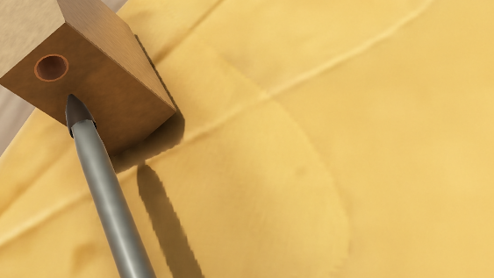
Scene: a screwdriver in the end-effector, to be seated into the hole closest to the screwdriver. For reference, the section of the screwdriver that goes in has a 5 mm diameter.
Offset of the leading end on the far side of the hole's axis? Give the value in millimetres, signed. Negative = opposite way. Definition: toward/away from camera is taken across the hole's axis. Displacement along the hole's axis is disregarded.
7.1

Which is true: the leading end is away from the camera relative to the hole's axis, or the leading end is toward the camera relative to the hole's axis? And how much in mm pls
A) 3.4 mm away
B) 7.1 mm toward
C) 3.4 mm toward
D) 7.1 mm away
D
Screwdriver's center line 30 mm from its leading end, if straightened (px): [110, 204]
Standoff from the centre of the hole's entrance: 1.5 mm

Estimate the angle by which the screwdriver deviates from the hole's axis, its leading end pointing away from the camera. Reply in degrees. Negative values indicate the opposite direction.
-3

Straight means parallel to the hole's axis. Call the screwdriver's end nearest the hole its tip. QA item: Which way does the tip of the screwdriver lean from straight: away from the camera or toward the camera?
The tip leans 3° toward the camera.

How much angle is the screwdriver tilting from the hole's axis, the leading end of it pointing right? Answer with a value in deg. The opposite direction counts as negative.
0
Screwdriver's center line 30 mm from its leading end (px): [113, 209]
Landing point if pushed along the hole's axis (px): [69, 91]
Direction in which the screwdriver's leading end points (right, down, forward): [-0.46, -0.55, 0.70]

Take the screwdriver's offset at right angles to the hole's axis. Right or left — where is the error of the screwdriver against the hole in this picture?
Right

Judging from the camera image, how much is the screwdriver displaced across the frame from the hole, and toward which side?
1.6 mm toward the right
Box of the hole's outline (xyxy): [36, 55, 66, 79]
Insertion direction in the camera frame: [-0.45, -0.52, 0.73]
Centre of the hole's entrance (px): [51, 68]
